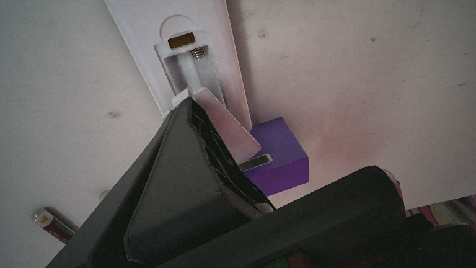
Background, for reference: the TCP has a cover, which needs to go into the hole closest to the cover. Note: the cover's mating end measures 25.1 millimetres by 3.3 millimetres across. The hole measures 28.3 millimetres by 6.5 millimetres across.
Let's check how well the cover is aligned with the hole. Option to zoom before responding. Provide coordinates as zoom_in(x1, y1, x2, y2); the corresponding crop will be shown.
zoom_in(110, 10, 320, 220)
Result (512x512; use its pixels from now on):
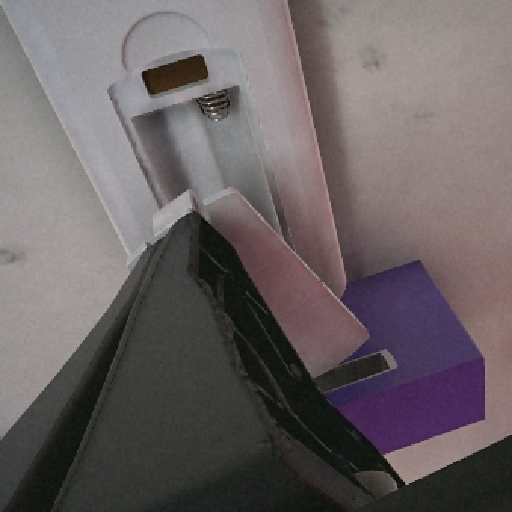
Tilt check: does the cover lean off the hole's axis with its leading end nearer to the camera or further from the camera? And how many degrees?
further, 8°
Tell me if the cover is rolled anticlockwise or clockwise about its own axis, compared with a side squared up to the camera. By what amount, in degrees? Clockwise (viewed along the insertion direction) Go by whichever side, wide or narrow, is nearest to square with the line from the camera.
clockwise, 21°
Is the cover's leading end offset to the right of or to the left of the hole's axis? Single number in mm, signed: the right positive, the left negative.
0
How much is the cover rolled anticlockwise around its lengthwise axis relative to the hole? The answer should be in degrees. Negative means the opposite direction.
0
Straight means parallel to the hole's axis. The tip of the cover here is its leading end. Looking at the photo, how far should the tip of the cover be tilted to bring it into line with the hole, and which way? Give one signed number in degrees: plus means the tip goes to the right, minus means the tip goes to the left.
-20°
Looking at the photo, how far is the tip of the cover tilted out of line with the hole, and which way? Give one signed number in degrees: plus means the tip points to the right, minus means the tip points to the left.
20°
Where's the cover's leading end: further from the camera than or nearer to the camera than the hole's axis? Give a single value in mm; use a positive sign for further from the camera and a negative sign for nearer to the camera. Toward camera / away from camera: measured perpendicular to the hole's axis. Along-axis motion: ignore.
0
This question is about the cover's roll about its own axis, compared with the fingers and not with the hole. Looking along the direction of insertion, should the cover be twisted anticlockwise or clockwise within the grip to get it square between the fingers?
clockwise
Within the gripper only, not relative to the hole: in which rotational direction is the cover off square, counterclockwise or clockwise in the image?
Counterclockwise
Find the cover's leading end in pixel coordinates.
(332, 363)
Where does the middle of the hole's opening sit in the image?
(334, 378)
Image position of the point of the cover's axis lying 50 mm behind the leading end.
(214, 258)
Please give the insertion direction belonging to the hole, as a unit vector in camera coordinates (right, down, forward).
[0.19, 0.71, 0.68]
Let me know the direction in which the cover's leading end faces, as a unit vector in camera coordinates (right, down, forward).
[0.48, 0.48, 0.73]
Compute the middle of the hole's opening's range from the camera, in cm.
16.5 cm
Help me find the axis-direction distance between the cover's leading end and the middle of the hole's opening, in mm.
5 mm
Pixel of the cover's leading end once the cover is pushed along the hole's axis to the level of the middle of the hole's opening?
(335, 376)
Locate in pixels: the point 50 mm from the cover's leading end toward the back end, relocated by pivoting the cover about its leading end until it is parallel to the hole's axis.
(290, 202)
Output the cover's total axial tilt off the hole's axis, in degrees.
22°
